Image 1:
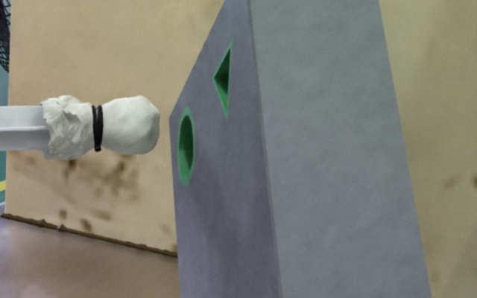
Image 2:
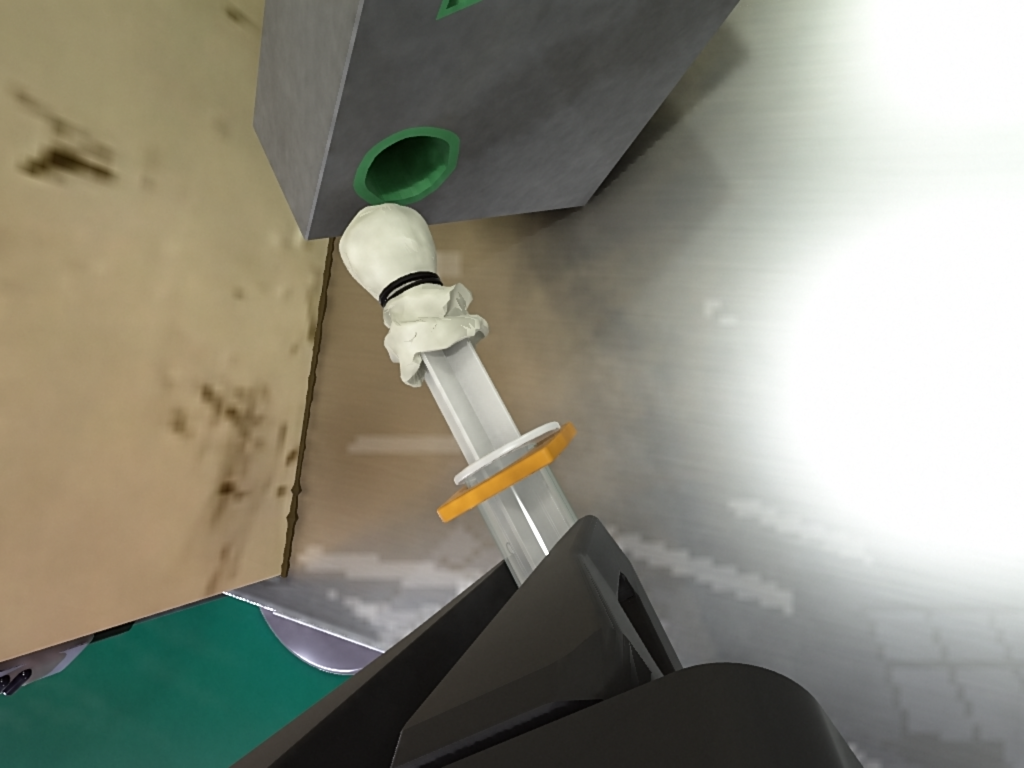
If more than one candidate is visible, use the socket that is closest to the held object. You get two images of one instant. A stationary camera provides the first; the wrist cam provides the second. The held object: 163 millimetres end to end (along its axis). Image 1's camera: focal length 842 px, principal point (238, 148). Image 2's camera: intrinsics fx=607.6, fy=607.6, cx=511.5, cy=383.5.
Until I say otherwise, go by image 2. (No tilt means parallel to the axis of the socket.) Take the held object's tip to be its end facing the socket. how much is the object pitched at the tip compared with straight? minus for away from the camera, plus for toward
+3°
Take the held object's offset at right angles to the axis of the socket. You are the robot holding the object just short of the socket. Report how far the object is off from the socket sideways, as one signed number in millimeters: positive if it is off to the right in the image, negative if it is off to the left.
-11.8 mm
